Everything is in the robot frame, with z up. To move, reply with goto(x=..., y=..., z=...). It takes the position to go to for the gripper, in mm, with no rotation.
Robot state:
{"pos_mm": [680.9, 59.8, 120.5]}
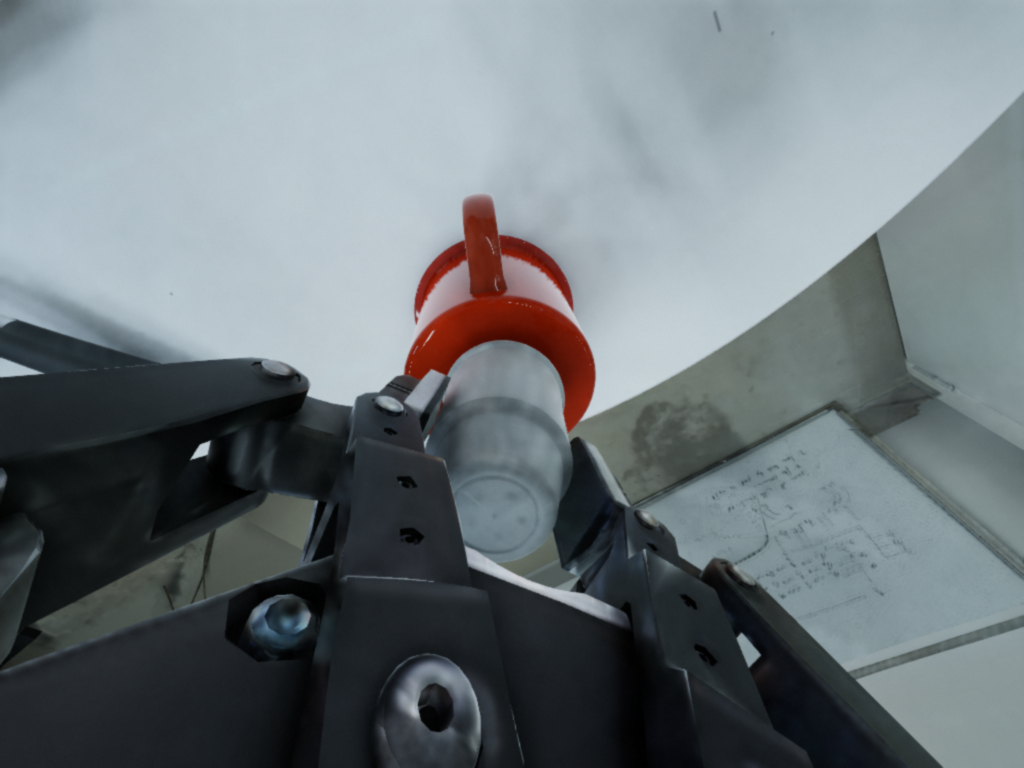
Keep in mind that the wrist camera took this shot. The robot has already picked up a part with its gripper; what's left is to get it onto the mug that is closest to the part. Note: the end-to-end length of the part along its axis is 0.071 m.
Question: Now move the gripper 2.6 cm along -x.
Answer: goto(x=654.9, y=59.8, z=120.5)
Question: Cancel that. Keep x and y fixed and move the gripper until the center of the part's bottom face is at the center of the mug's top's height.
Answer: goto(x=680.9, y=59.8, z=109.5)
